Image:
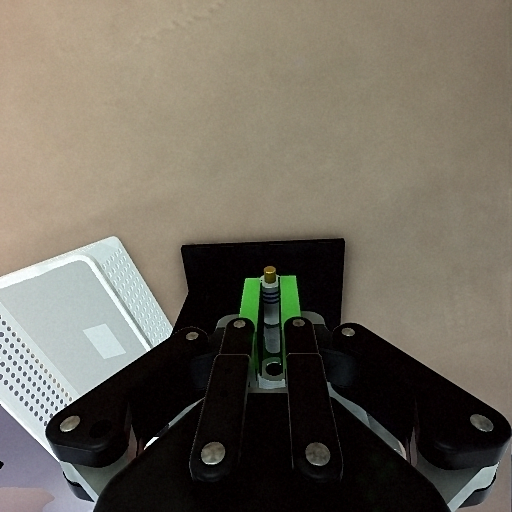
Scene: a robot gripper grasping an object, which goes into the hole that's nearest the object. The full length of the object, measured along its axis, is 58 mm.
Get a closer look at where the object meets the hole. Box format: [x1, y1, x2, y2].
[220, 290, 340, 410]
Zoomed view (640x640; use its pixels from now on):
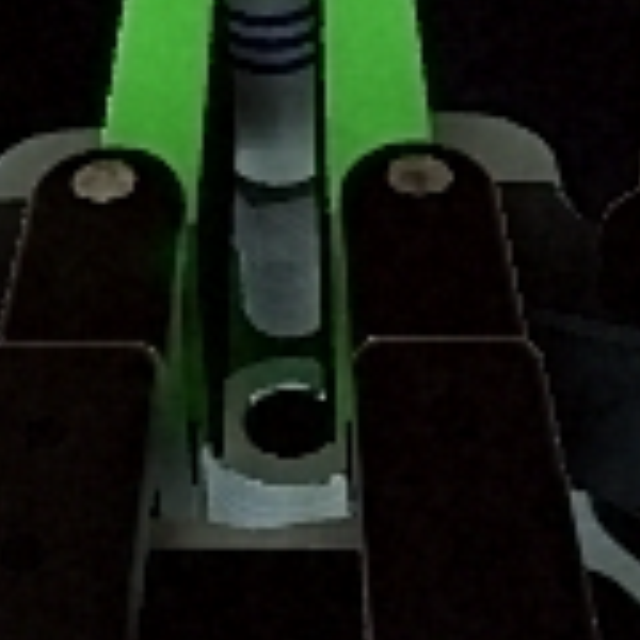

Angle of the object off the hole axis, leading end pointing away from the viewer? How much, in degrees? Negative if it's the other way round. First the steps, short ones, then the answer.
Leading end at (288, 304)
30 mm back along its center line: (277, 107)
If it were straight, that would be at (276, 81)
The difference has a component of 23.6 px toward the viewer
At about 5.48 px/mm, that's 23.6 / 5.48 = 4.3 mm
Its rear end leans asin(4.3 / 30) = 8° that way, so its leading end points away from the viewer
Answer: +8

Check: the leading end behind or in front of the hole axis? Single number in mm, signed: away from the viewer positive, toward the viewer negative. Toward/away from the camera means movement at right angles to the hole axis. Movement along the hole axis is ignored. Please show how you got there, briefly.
Leading end at (288, 304), hole at (289, 420)
Gap along the axis ≈ 12.6 mm
Pushed straight in, it lands at (293, 390)
Its miss has a component of 29.8 px away from the viewer
Scale that way ≈ 6.37 px/mm
Offset = 29.8 / 6.37 = 4.7 mm
Answer: +4.7
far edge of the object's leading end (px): (286, 270)
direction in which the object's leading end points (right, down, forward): [0.07, 0.83, 0.55]
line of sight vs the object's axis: 41 degrees
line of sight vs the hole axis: 46 degrees
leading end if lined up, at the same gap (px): (284, 333)
